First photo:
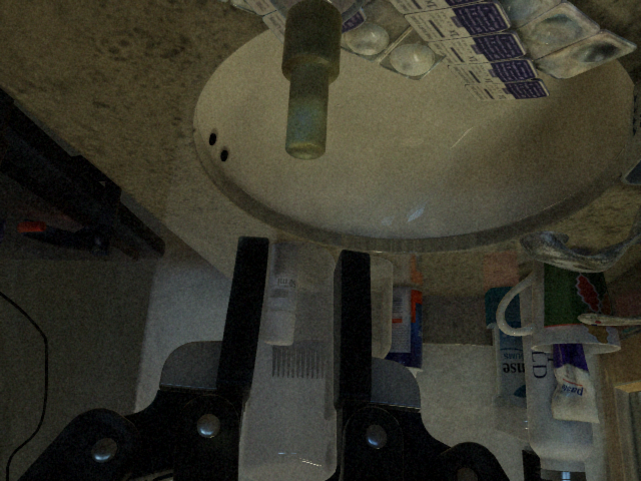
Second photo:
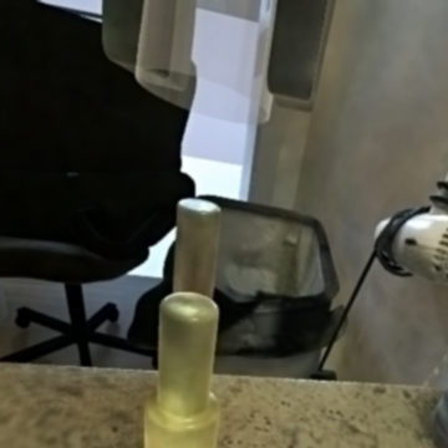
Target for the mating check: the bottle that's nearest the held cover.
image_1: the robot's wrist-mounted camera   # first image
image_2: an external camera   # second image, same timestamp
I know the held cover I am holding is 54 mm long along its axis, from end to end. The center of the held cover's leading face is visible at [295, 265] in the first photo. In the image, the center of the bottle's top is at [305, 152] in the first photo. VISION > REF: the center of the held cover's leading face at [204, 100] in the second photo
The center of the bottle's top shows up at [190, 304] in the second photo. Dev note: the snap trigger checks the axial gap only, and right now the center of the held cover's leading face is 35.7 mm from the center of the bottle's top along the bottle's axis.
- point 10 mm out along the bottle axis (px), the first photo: [302, 183]
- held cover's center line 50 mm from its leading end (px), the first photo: [289, 452]
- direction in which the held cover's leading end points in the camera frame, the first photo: [0.00, -0.77, 0.64]
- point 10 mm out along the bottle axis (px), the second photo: [192, 258]
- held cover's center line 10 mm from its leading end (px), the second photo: [215, 27]
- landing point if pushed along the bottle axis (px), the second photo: [191, 298]
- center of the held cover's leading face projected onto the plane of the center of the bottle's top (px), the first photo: [304, 148]

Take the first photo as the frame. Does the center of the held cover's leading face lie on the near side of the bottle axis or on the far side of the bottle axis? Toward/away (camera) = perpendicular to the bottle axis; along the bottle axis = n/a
near side

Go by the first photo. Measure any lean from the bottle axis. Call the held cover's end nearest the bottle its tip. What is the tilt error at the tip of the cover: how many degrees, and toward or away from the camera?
21° away from the camera

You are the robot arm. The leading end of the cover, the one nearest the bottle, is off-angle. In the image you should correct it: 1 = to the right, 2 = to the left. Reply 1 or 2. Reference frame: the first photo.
1

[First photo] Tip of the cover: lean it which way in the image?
Right

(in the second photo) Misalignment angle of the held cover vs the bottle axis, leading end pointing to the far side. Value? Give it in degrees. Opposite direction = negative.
-21

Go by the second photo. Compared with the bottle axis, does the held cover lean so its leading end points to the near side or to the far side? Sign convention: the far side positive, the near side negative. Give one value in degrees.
-21
